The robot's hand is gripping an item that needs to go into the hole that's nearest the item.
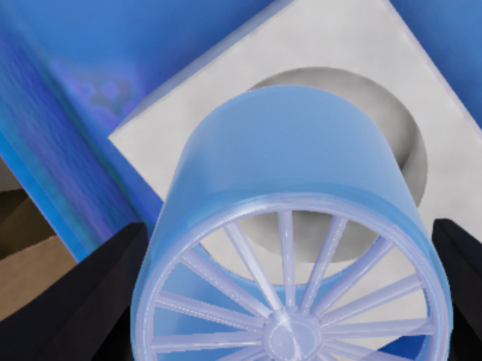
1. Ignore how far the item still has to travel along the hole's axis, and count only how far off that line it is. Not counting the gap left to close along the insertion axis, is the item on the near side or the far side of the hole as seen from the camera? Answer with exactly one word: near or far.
near
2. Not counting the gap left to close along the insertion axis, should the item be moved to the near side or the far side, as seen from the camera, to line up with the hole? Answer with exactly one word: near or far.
far
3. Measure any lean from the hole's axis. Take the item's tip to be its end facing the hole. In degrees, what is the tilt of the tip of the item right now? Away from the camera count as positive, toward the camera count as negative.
+3°
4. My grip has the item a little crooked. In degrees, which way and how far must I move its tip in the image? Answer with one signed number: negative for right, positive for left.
-6°
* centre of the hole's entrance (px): (318, 170)
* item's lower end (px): (286, 191)
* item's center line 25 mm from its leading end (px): (289, 244)
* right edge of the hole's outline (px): (426, 184)
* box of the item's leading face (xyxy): [174, 84, 397, 289]
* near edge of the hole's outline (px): (332, 67)
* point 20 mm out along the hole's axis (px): (315, 205)
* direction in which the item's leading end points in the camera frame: [-0.03, -0.26, 0.97]
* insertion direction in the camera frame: [0.07, -0.30, 0.95]
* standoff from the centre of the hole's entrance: 21 mm
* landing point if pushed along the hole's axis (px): (293, 156)
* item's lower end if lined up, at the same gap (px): (315, 206)
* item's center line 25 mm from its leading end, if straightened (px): (276, 248)
